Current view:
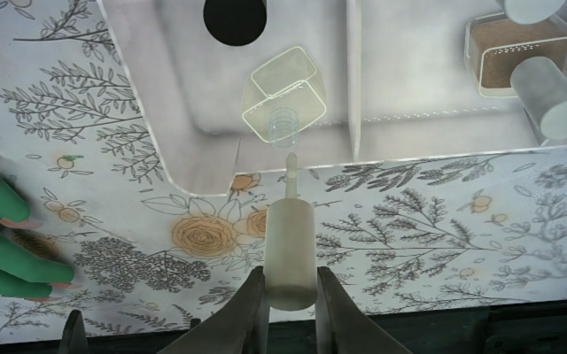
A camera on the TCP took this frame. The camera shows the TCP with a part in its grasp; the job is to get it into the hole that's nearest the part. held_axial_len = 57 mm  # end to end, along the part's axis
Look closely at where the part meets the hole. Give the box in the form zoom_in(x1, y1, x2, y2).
zoom_in(230, 120, 340, 230)
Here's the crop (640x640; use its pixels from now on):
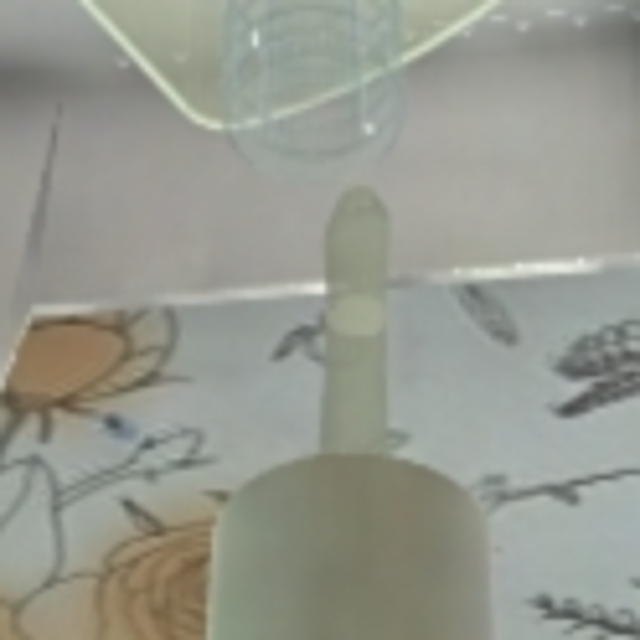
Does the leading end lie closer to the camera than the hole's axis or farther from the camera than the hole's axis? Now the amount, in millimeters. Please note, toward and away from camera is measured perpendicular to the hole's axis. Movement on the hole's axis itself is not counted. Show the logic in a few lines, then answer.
Leading end at (357, 197), hole at (313, 122)
Gap along the axis ≈ 4.0 mm
Pushed straight in, it lands at (356, 155)
Its miss has a component of 33.7 px farther from the camera
Scale that way ≈ 12.3 px/mm
Offset = 33.7 / 12.3 = 2.7 mm
So: Farther, 2.7 mm
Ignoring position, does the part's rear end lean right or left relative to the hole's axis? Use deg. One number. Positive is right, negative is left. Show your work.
Leading end at (357, 197)
30 mm back along its center line: (352, 584)
If it were straight, that would be at (365, 567)
The difference has a component of 13.8 px left
At about 18.55 px/mm, that's 13.8 / 18.55 = 0.7 mm
Its rear end leans asin(0.7 / 30) = 1° that way, so its leading end points right
So: -1
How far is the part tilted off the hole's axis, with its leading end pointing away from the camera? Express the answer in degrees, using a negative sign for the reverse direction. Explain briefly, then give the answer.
Leading end at (357, 197)
30 mm back along its center line: (352, 584)
If it were straight, that would be at (365, 567)
The difference has a component of 18.0 px farther from the camera
At about 12.15 px/mm, that's 18.0 / 12.15 = 1.5 mm
Its rear end leans asin(1.5 / 30) = 3° that way, so its leading end points closer to the camera
So: -3
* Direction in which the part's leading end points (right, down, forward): [0.02, -0.73, 0.68]
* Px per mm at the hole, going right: 16.1
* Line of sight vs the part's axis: 44°
